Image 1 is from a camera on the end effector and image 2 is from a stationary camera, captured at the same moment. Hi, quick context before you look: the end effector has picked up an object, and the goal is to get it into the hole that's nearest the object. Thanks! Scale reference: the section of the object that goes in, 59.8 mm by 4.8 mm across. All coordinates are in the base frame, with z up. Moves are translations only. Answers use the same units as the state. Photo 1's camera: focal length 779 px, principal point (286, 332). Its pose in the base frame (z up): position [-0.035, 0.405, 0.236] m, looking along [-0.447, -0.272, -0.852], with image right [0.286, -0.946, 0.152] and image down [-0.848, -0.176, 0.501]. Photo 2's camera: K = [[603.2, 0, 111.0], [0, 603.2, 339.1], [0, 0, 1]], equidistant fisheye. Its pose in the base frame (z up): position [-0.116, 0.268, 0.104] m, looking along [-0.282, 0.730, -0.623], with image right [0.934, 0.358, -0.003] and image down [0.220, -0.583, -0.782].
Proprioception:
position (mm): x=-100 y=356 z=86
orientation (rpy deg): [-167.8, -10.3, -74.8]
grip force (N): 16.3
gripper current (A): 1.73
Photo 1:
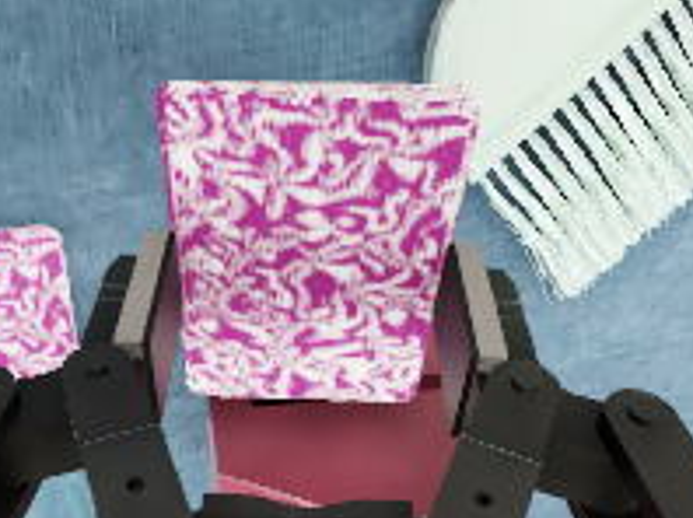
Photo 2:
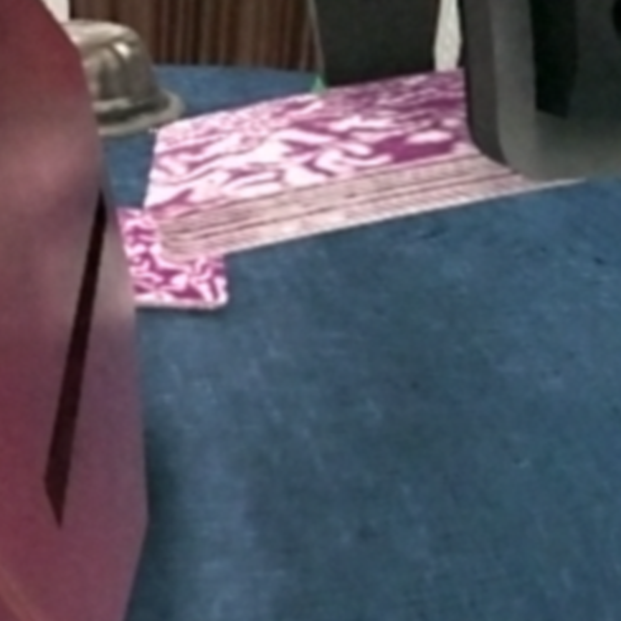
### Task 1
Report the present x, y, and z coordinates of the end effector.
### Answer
x=-100 y=356 z=86
